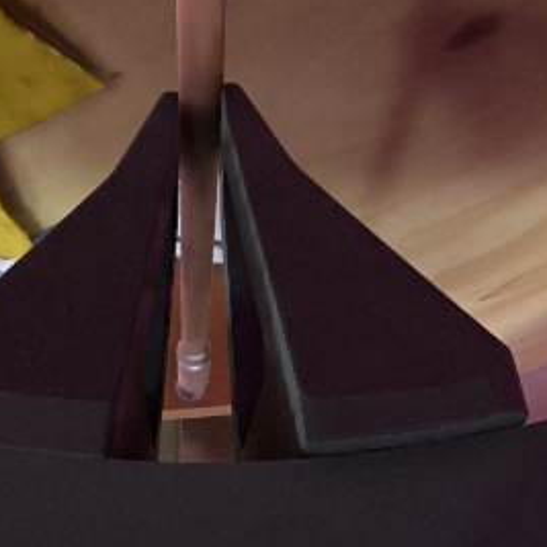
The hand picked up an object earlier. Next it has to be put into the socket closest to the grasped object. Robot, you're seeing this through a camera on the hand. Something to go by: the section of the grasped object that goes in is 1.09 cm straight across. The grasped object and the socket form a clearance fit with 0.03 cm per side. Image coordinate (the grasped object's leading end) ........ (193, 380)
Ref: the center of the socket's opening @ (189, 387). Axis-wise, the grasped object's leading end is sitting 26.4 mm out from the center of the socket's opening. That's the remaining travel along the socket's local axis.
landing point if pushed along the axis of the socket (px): (169, 398)
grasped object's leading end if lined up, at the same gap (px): (215, 368)
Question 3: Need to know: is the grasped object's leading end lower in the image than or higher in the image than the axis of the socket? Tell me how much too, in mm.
6.1 mm lower
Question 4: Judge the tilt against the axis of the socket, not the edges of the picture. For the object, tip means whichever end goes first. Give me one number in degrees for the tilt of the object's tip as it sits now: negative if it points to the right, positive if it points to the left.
-21.0°
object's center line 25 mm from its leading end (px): (194, 357)
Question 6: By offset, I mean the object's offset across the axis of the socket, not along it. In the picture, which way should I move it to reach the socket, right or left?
right
